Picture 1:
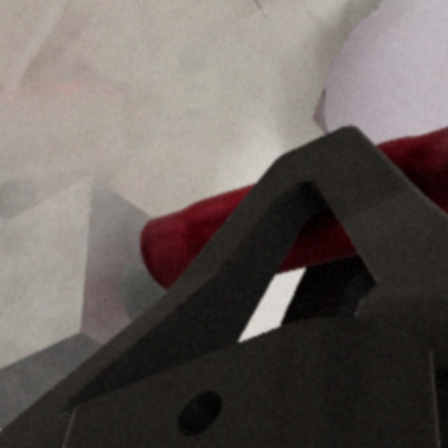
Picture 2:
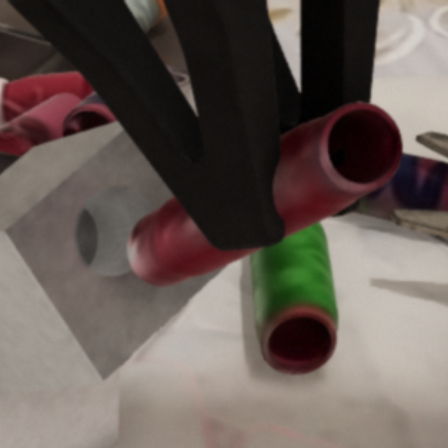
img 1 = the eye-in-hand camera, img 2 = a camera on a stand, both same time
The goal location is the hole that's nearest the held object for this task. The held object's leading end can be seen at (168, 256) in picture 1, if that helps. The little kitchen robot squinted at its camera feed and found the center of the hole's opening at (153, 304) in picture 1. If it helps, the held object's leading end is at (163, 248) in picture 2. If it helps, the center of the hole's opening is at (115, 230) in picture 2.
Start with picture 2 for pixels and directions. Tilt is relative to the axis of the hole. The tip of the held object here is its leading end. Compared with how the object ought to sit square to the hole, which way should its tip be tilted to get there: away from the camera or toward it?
Toward it
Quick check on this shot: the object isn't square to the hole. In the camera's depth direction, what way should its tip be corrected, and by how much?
Toward the camera, 4.9°
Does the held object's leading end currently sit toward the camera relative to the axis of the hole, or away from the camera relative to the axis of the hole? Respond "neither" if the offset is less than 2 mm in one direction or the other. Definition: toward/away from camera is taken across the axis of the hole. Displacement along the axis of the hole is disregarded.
away
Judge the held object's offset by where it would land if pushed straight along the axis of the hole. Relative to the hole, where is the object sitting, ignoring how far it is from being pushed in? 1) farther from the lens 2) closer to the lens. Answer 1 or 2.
1
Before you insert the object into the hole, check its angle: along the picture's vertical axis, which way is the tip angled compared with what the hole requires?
Down
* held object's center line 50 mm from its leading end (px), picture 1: (432, 181)
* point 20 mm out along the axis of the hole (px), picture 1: (247, 261)
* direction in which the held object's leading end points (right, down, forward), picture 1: [-0.80, 0.28, 0.53]
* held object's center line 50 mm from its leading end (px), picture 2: (333, 160)
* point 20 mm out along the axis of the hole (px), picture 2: (187, 214)
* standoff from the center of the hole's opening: 5.4 mm
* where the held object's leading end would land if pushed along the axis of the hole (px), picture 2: (145, 252)
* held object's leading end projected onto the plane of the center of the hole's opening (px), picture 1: (144, 267)
